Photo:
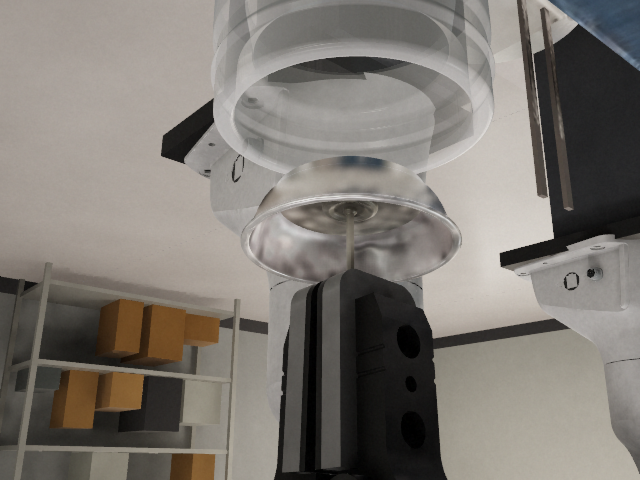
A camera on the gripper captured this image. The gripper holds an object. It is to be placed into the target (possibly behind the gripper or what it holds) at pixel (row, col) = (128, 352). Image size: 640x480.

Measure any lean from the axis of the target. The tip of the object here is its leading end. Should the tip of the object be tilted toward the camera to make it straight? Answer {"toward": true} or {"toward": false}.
{"toward": true}

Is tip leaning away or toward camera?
away

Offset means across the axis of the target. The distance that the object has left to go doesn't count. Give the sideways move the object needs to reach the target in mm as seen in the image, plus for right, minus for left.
+0.6 mm

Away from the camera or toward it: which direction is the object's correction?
Toward the camera.

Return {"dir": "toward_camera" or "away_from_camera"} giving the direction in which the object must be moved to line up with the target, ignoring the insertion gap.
{"dir": "toward_camera"}
